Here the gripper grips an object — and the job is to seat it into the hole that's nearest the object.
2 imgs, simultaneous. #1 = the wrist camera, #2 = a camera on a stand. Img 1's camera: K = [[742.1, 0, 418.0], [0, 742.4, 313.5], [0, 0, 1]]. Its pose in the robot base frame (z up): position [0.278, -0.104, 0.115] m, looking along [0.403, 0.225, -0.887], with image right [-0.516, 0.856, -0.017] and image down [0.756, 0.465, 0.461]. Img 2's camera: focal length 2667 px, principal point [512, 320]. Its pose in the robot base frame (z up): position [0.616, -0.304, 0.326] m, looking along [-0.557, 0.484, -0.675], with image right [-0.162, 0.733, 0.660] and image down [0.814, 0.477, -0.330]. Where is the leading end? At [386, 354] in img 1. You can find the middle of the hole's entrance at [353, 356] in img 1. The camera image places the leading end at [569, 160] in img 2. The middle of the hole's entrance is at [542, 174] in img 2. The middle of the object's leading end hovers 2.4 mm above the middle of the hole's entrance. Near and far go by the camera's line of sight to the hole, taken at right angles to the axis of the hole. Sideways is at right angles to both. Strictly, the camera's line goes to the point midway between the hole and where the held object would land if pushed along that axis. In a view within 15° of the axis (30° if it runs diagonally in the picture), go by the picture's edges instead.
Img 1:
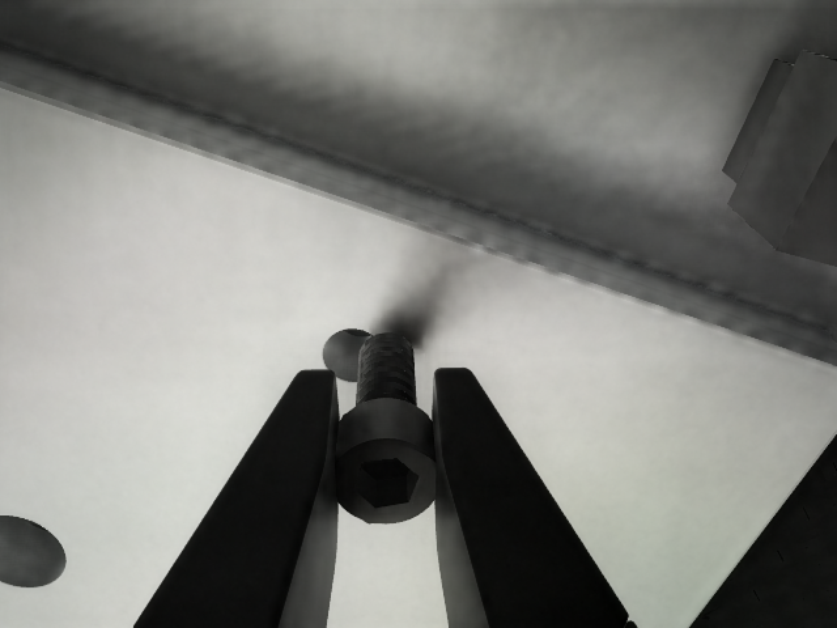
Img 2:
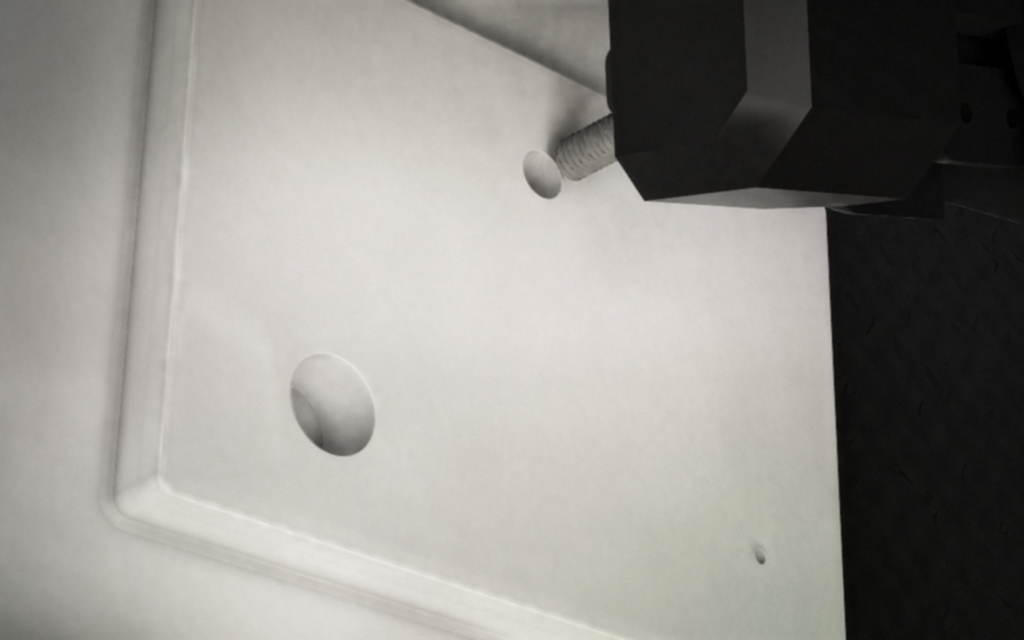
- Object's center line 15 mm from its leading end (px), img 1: [386, 414]
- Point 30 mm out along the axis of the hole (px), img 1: [328, 492]
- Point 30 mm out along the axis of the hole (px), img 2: [661, 109]
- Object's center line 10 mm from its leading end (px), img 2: [610, 139]
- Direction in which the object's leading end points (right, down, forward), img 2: [-0.70, 0.33, 0.64]
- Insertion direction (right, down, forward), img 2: [-0.66, 0.33, 0.67]
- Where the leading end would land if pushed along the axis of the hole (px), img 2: [560, 165]
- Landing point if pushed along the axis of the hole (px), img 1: [387, 346]
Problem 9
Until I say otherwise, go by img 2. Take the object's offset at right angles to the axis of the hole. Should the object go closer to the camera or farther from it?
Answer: Closer
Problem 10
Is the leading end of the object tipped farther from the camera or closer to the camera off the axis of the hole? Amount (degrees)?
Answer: 3° closer
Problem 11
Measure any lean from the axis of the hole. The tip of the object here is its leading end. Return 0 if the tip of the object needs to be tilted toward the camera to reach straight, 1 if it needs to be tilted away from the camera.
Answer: 1
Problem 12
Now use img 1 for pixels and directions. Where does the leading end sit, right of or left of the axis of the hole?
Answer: Right
